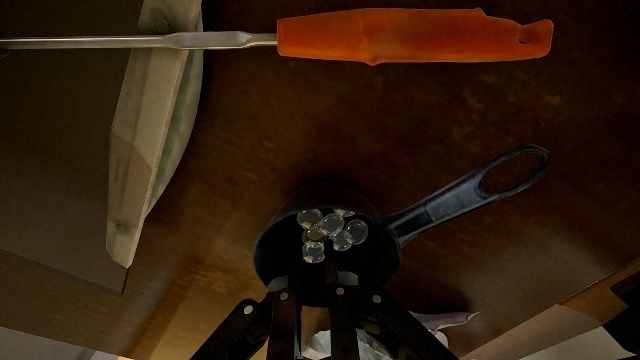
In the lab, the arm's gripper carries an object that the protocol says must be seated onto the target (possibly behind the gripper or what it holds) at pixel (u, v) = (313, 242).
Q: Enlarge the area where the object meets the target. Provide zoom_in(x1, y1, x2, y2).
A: zoom_in(270, 190, 370, 290)
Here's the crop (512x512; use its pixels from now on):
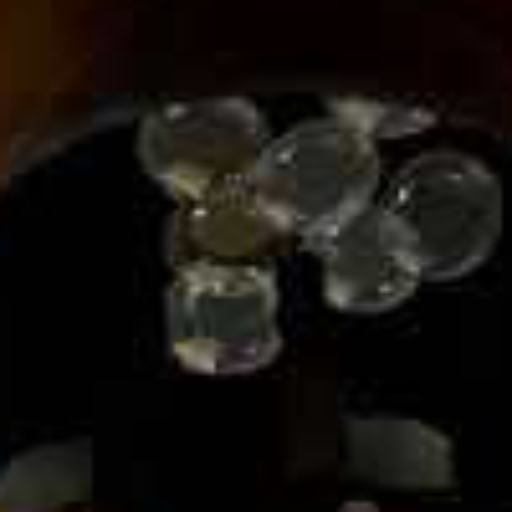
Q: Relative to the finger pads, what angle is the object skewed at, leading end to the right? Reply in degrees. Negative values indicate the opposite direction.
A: 0
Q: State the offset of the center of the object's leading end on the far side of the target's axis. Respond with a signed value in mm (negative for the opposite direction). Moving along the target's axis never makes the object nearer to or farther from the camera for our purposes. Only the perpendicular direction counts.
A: 0.4
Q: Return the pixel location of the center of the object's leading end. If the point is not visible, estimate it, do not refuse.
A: (224, 300)
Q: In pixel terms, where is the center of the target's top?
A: (225, 270)
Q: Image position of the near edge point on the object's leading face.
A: (227, 255)
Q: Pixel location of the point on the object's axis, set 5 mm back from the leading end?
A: (224, 328)
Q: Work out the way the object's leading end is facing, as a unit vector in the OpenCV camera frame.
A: [-0.04, -0.54, 0.84]
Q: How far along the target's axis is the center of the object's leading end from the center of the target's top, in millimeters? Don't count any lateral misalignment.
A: 5.4 mm
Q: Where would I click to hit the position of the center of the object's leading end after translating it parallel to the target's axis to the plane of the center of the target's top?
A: (226, 272)
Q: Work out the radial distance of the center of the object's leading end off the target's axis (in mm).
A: 0.5 mm
